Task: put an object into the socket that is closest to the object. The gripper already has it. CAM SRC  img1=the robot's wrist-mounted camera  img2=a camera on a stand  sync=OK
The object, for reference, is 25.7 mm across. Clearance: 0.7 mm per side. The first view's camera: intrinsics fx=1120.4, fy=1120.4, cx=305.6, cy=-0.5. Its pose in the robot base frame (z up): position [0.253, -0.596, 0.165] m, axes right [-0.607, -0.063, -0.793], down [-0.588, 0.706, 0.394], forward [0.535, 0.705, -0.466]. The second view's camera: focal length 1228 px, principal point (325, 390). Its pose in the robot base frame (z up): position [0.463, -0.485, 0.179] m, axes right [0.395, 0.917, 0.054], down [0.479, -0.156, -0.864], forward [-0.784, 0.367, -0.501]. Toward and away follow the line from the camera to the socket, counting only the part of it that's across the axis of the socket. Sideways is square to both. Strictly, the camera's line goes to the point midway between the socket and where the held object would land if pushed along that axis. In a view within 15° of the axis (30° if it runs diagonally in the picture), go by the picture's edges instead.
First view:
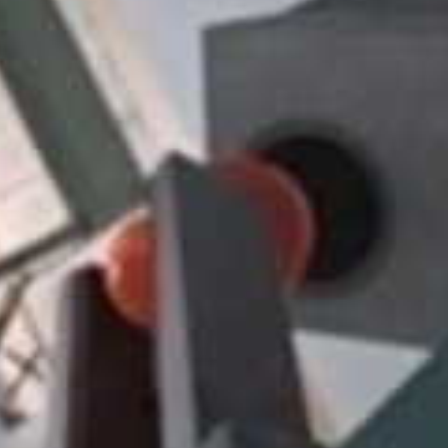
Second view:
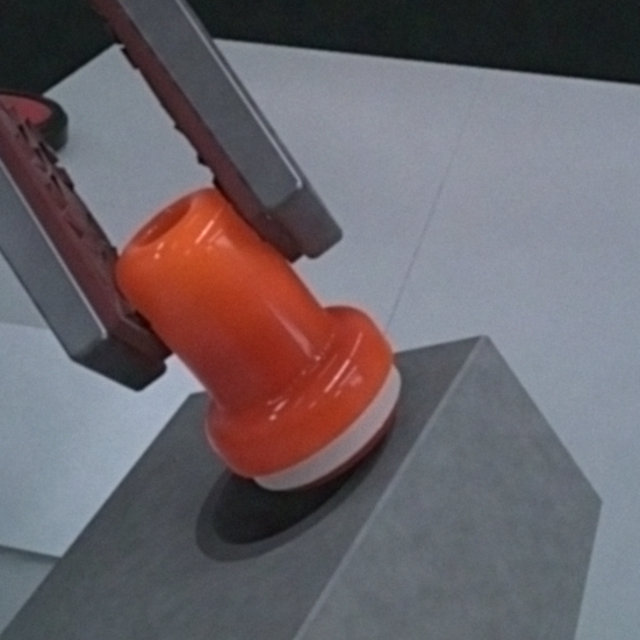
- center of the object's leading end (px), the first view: (257, 222)
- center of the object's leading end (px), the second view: (334, 434)
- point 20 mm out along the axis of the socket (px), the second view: (203, 360)
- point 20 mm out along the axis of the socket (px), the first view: (255, 238)
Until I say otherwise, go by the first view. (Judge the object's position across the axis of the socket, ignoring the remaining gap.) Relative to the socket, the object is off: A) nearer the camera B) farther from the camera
B
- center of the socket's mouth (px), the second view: (293, 469)
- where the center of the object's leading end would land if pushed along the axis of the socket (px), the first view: (265, 218)
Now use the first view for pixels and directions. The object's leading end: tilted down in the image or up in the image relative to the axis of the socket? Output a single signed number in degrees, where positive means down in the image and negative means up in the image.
0.4
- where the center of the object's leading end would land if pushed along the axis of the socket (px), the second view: (346, 450)
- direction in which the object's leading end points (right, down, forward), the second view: [0.57, 0.71, 0.41]
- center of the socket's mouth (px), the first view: (309, 208)
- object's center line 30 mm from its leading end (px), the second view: (191, 258)
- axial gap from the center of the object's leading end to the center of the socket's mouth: 3.0 mm
